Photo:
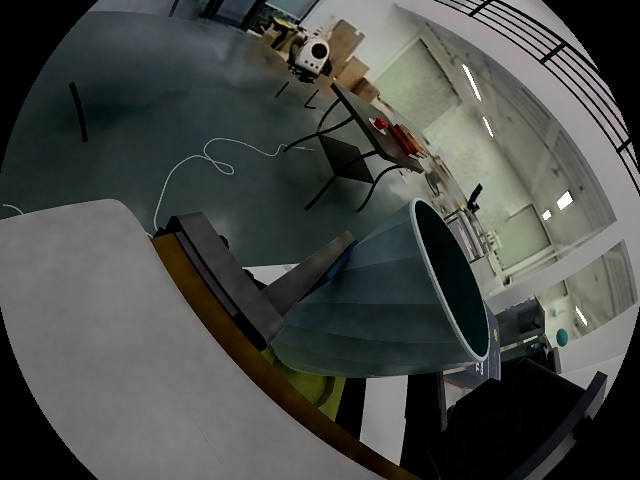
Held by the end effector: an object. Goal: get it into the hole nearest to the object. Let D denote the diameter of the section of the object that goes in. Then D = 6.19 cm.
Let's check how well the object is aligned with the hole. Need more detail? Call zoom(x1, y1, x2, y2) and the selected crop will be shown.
zoom(200, 130, 550, 480)
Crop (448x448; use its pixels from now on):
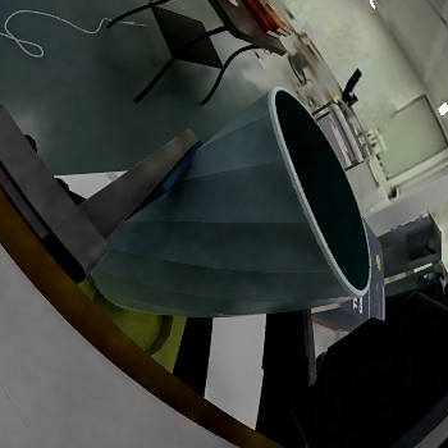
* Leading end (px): [131, 264]
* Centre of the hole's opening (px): [134, 315]
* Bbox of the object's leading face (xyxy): [89, 220, 166, 309]
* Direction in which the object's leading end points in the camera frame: [-0.63, 0.48, 0.61]
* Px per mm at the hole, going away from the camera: 1.3
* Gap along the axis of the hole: 14 mm
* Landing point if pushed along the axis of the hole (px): [120, 267]
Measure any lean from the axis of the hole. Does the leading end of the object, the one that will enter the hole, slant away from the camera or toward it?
toward
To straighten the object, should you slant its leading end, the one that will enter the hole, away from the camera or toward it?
away
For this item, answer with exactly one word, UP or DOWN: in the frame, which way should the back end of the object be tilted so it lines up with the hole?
DOWN
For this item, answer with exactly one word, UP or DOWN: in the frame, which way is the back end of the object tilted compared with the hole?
UP
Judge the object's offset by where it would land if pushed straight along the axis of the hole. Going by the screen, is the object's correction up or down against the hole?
The correction is down on the screen.
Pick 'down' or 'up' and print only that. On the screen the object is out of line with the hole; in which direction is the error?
up
